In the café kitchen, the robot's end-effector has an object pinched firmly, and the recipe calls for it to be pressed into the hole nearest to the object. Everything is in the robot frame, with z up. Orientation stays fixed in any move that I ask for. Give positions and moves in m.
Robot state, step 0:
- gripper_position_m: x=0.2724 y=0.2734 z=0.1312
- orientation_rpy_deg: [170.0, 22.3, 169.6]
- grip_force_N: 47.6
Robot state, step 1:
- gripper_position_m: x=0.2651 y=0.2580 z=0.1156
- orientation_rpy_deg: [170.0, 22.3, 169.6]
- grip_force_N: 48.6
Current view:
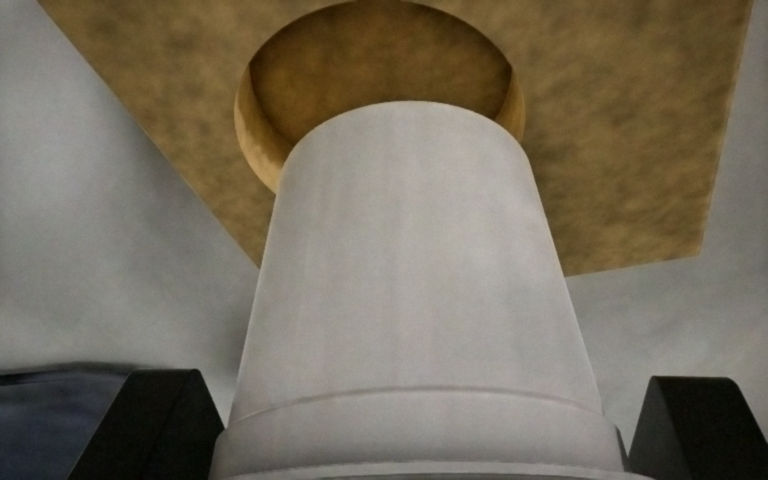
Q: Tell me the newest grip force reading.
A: 48.6 N
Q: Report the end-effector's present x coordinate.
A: 0.2651 m
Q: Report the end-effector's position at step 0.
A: x=0.2724 y=0.2734 z=0.1312
